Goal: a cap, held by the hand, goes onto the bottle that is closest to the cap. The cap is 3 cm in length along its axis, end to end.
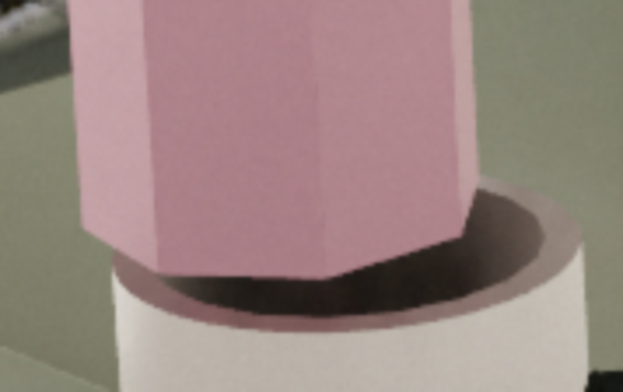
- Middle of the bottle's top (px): (285, 205)
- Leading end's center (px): (346, 239)
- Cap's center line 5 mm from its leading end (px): (351, 336)
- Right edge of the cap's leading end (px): (578, 224)
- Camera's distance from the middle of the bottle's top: 8.9 cm
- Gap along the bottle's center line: 4.7 mm
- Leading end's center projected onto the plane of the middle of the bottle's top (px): (340, 149)
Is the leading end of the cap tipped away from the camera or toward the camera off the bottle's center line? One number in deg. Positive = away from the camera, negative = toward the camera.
1
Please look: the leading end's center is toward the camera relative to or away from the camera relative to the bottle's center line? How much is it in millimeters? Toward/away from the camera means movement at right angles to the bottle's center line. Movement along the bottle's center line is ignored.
Away, 7.6 mm
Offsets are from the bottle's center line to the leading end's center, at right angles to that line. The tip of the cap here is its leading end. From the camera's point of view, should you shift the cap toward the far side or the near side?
The near side
